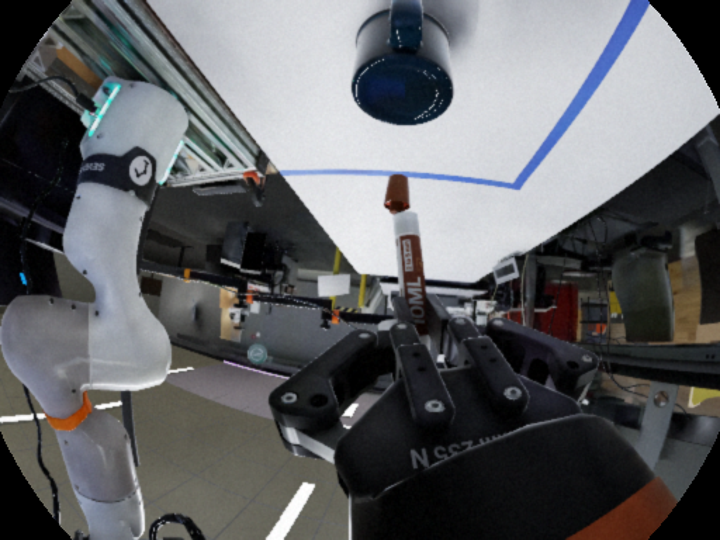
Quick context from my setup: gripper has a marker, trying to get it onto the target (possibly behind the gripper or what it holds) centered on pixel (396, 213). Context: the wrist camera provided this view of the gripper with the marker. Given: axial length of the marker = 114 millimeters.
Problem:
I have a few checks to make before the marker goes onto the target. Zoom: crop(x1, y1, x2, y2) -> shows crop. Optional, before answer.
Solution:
crop(320, 140, 470, 290)
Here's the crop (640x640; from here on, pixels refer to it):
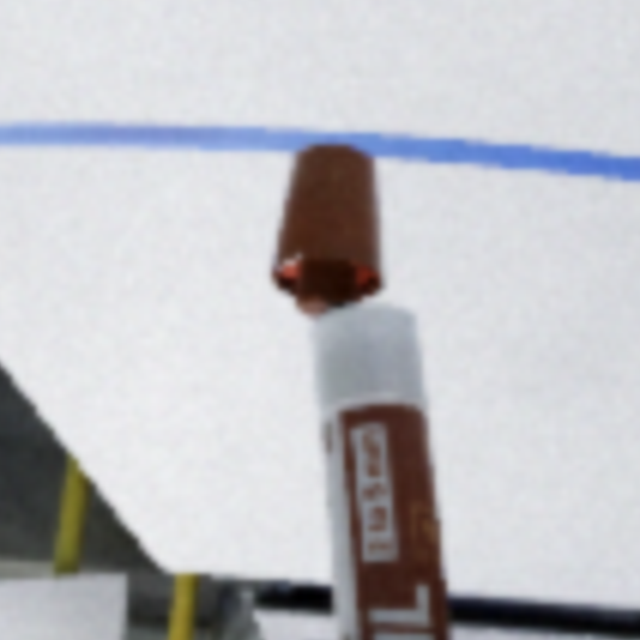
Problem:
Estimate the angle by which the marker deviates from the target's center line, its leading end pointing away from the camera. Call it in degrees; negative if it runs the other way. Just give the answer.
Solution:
2
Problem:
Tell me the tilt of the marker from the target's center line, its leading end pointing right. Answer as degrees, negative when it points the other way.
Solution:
-9
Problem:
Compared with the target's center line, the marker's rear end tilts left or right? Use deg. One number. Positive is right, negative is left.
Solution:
9
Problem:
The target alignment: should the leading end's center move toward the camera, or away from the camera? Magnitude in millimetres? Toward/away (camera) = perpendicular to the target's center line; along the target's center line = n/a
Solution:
Can't tell exactly from this view: somewhere between 4 mm toward and 8 mm away. I'd look again from closer, or from another side.
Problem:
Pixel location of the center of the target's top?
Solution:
[325, 311]
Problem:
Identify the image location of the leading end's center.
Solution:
[363, 325]
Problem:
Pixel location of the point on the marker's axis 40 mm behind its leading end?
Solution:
[388, 565]
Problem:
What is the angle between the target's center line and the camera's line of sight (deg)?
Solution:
67 degrees
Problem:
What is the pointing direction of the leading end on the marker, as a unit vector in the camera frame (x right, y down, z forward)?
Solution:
[-0.05, -0.97, 0.22]
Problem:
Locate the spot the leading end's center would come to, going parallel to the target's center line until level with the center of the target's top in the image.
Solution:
[363, 312]
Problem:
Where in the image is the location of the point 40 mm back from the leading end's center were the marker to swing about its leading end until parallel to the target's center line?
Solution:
[347, 566]
